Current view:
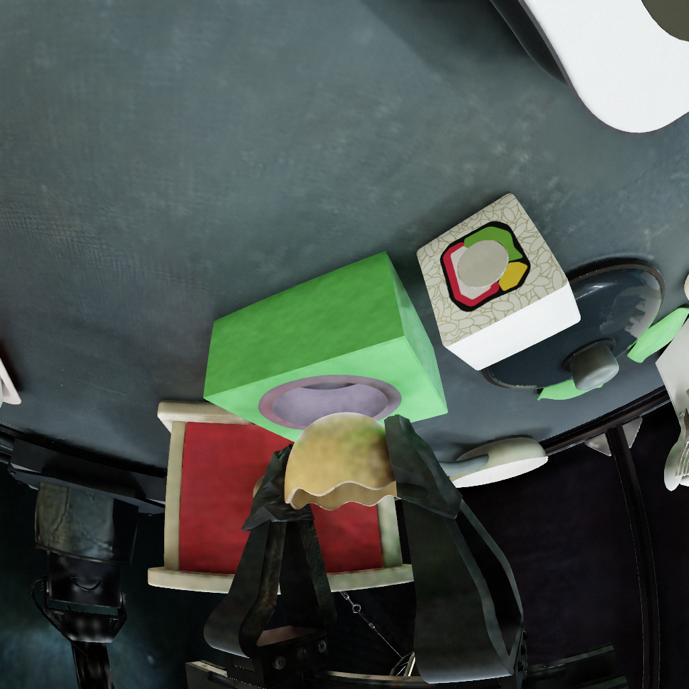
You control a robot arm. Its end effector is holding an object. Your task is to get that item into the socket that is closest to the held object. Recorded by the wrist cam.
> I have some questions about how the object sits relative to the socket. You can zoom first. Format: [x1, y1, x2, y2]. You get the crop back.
[200, 290, 430, 520]
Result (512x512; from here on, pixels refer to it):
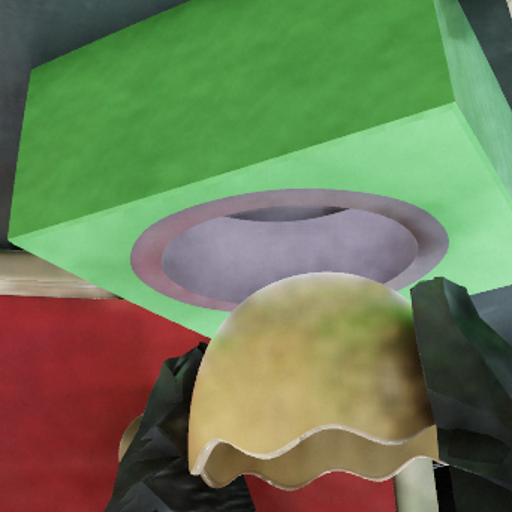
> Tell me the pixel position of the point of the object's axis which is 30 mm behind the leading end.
[332, 465]
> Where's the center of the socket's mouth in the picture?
[290, 262]
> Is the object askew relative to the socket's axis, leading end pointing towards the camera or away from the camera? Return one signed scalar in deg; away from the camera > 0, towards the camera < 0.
0.5
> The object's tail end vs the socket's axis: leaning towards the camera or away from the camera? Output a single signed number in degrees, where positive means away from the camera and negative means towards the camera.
-0.5
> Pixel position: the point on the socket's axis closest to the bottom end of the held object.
[291, 288]
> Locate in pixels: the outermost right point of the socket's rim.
[417, 252]
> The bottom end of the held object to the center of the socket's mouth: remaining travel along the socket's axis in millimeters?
5 mm
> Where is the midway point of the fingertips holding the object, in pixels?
[311, 313]
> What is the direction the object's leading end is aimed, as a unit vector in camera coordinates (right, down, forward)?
[-0.08, -0.83, 0.55]
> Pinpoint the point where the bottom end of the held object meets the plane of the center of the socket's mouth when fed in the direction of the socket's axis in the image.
[314, 256]
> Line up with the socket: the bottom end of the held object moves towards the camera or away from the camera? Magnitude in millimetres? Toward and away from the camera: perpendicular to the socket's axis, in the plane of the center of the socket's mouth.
away, 2 mm
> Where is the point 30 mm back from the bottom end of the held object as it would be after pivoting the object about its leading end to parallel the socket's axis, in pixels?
[331, 466]
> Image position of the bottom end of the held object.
[316, 282]
